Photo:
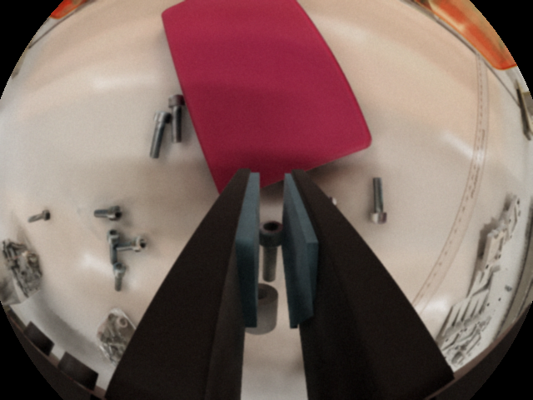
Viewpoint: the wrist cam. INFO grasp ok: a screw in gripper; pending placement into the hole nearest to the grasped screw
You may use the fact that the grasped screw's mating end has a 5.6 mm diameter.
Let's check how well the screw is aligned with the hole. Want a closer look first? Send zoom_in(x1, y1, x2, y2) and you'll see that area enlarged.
zoom_in(200, 180, 330, 310)
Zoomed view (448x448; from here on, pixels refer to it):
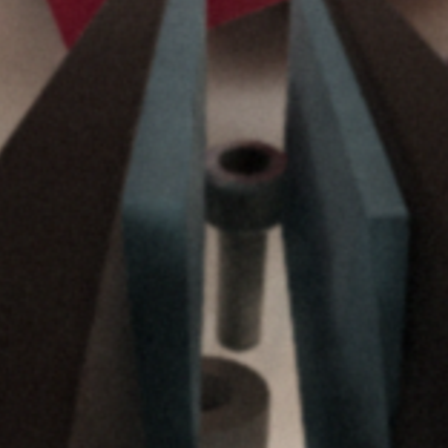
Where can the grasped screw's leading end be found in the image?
[238, 338]
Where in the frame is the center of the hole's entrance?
[199, 391]
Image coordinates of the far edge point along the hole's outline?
[200, 372]
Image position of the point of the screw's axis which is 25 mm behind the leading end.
[244, 168]
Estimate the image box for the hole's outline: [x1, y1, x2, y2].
[163, 372, 234, 411]
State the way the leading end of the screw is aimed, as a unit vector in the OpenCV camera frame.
[-0.02, 0.92, 0.40]
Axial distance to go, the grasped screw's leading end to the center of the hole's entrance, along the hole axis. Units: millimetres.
2.6 mm
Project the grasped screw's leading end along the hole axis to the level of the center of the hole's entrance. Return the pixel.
[238, 355]
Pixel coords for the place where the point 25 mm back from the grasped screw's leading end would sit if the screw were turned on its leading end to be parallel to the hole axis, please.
[243, 143]
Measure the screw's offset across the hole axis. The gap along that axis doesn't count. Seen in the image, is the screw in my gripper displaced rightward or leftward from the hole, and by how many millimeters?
Rightward, 4.6 mm
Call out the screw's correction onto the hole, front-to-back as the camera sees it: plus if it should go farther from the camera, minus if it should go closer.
-7.9 mm
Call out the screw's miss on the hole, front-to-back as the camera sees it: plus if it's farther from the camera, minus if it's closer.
+7.9 mm
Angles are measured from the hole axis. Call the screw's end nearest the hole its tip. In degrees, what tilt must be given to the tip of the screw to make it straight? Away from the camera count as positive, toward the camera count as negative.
-16°
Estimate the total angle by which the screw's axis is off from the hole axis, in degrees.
16 deg
